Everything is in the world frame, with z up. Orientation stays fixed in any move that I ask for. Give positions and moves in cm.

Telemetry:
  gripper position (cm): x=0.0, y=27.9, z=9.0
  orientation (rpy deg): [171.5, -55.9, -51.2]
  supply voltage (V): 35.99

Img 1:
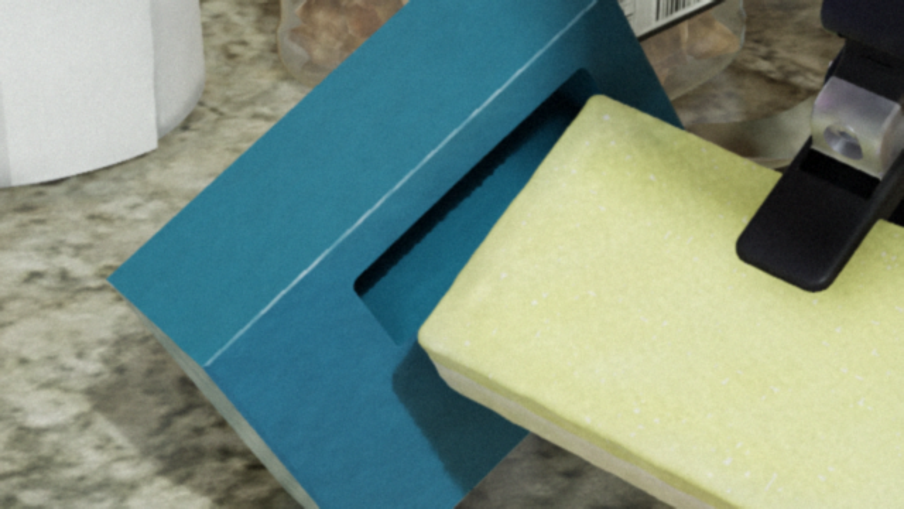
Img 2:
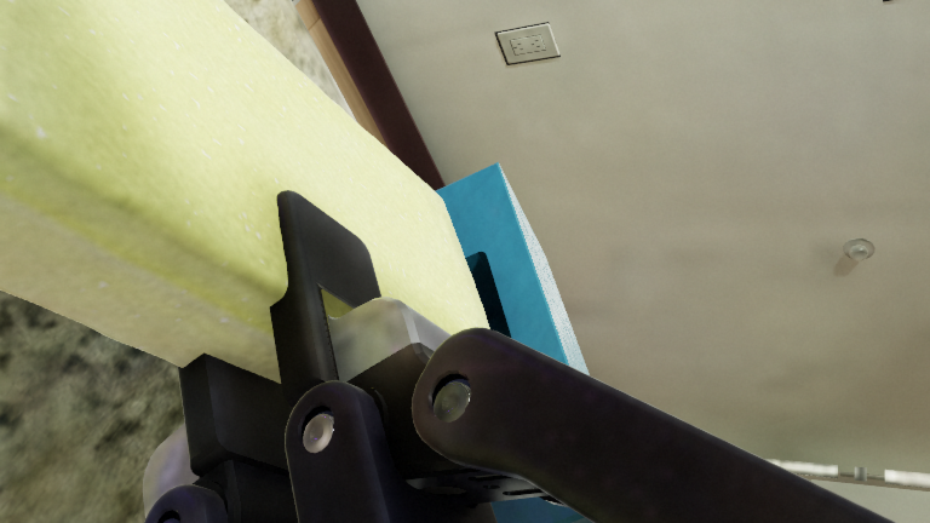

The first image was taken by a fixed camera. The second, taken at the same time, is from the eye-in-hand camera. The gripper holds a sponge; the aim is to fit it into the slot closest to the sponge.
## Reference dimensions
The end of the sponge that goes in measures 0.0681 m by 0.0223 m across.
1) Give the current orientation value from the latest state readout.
[171.5, -55.9, -51.2]
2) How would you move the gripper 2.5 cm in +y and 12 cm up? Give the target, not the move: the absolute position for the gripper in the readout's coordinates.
x=0.0, y=30.4, z=21.0
